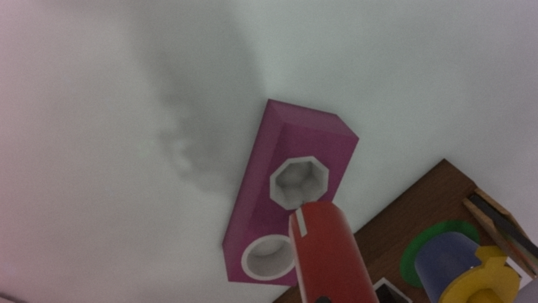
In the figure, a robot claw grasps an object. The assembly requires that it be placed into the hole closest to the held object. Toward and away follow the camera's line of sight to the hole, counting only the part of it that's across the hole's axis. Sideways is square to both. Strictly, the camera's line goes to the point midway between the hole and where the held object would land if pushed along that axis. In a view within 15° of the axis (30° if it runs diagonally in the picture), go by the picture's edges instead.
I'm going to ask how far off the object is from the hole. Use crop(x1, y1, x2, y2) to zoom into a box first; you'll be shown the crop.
crop(190, 83, 410, 303)
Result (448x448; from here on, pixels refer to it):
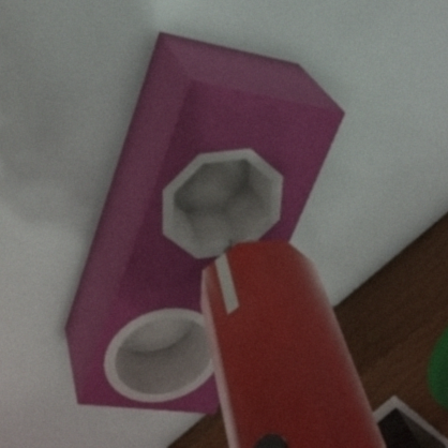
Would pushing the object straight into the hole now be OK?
Not yet. Swing the object's tail end 8° to the right and 2° toward the viewer, pivoting on its leading end. Shift the object 3.0 mm toward the viewer. Then guide it straight in.
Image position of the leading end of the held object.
(247, 250)
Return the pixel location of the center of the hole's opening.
(222, 205)
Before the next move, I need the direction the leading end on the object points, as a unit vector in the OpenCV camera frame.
[-0.10, -0.55, 0.83]
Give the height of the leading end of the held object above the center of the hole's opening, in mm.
23.6 mm
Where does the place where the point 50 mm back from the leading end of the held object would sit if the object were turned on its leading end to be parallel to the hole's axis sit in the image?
(305, 359)
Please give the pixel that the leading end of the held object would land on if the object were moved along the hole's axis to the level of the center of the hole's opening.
(226, 211)
